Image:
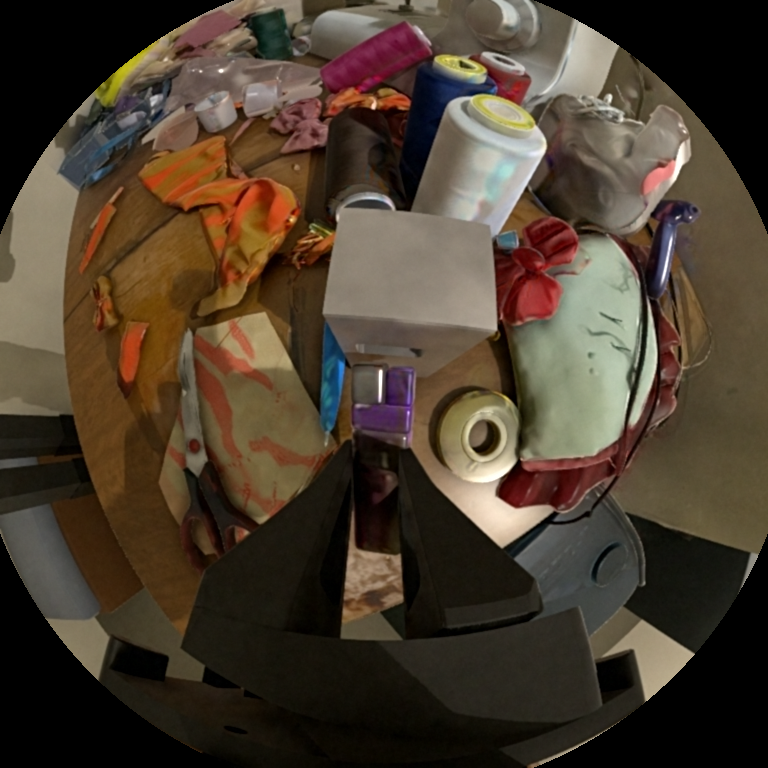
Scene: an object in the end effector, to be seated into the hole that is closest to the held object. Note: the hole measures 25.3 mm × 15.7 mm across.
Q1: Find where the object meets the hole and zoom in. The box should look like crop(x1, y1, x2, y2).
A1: crop(230, 280, 560, 610)
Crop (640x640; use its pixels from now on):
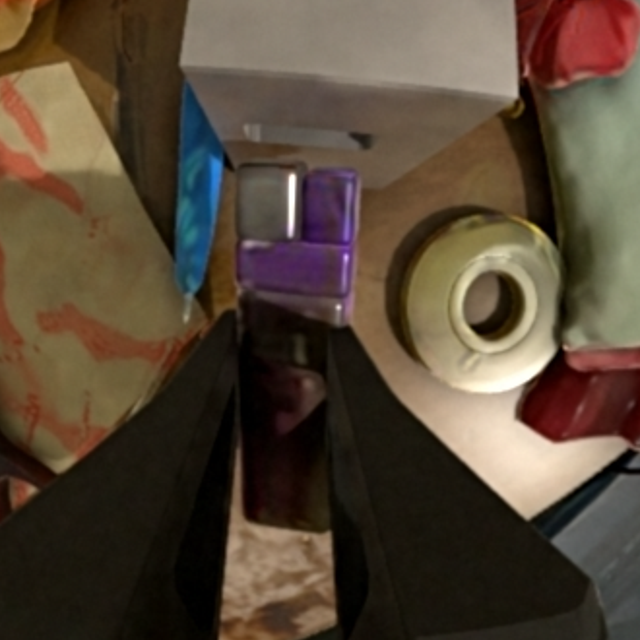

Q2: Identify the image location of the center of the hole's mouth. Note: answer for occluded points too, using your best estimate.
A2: (310, 138)

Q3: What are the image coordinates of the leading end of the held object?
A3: (298, 162)

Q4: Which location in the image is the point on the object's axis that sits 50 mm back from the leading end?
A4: (291, 404)

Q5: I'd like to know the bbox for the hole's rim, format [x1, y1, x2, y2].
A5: [242, 123, 382, 151]

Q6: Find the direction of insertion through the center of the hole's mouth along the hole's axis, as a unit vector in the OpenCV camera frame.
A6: [0.08, -0.99, 0.10]

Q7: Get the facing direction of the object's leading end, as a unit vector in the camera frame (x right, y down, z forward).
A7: [0.03, -0.99, -0.17]

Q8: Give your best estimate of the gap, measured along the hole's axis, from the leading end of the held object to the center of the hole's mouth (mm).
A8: 5.8 mm

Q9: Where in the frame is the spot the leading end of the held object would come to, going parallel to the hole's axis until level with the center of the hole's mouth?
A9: (300, 130)

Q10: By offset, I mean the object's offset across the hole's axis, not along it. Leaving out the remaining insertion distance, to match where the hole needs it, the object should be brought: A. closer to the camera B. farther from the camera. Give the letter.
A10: B

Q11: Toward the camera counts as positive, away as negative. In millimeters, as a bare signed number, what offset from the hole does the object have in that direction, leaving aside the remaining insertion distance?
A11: 5.5

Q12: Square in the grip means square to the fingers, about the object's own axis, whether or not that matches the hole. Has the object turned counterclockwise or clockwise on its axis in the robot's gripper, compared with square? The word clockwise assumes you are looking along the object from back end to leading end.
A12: Counterclockwise

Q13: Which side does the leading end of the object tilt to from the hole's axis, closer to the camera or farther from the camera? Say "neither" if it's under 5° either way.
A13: Closer

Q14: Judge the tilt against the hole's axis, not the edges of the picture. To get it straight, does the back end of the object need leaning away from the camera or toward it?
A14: Toward the camera

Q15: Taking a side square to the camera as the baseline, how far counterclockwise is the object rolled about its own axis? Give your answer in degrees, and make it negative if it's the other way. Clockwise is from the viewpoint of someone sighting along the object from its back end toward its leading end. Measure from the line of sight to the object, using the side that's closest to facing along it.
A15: +11

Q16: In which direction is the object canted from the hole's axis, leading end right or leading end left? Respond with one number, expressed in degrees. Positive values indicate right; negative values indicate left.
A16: -3

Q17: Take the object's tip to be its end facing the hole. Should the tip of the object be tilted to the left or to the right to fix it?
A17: The tip should be tilted to the right.

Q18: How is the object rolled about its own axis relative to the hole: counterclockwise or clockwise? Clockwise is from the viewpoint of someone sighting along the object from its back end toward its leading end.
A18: Counterclockwise

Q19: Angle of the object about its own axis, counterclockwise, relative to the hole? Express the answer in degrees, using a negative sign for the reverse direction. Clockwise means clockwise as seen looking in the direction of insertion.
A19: +12
